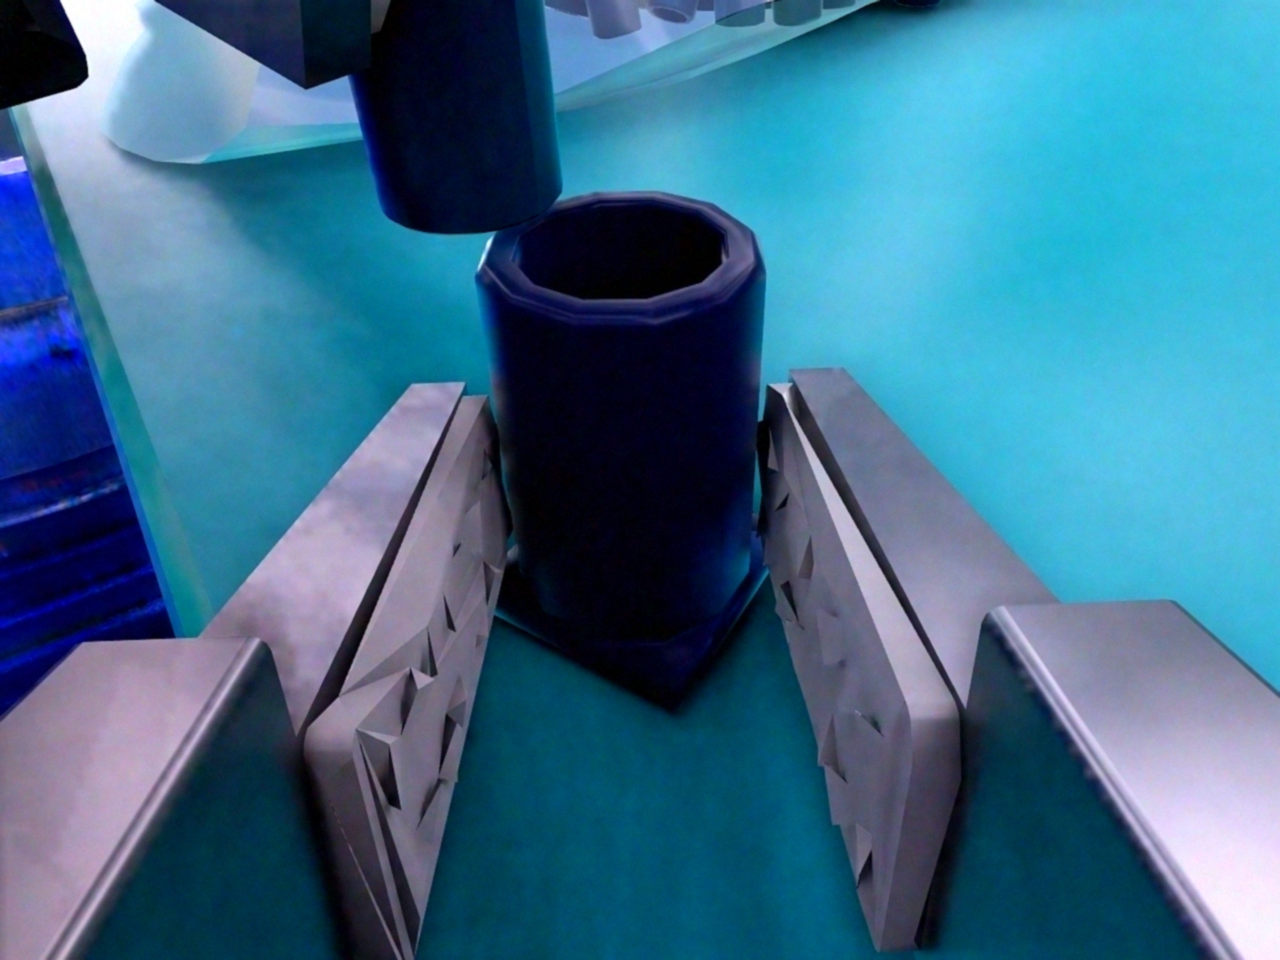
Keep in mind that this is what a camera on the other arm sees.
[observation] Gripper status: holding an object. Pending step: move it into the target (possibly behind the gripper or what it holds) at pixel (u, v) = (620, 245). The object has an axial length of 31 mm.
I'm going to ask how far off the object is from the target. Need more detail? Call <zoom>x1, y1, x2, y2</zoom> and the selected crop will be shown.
<zoom>110, 0, 870, 760</zoom>
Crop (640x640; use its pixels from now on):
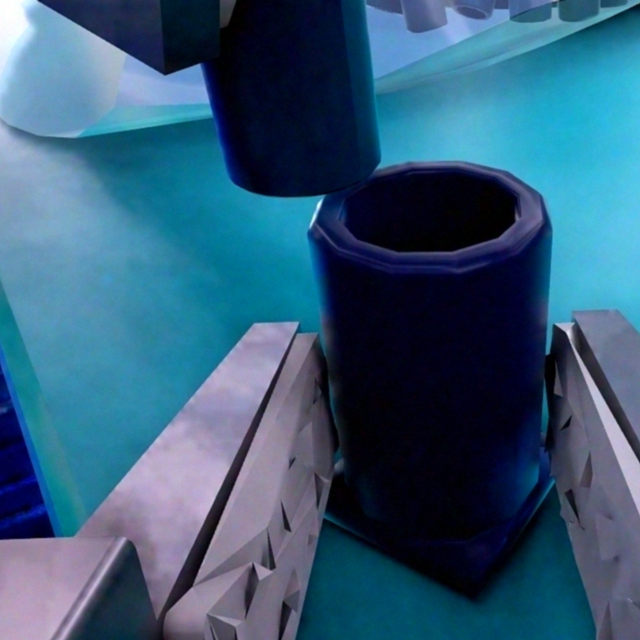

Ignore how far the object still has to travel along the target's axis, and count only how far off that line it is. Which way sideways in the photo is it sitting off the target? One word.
left

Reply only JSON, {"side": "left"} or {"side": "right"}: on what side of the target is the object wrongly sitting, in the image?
{"side": "left"}

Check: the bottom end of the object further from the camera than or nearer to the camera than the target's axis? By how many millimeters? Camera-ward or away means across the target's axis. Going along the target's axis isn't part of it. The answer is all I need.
further, 6.5 mm
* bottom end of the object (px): [306, 167]
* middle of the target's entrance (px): [430, 206]
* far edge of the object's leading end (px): [307, 139]
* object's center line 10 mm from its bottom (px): [283, 35]
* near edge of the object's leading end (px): [304, 200]
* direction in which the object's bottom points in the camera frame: [0.04, 0.76, 0.65]
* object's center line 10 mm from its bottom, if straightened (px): [284, 35]
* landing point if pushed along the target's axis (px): [308, 180]
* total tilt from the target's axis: 1 deg
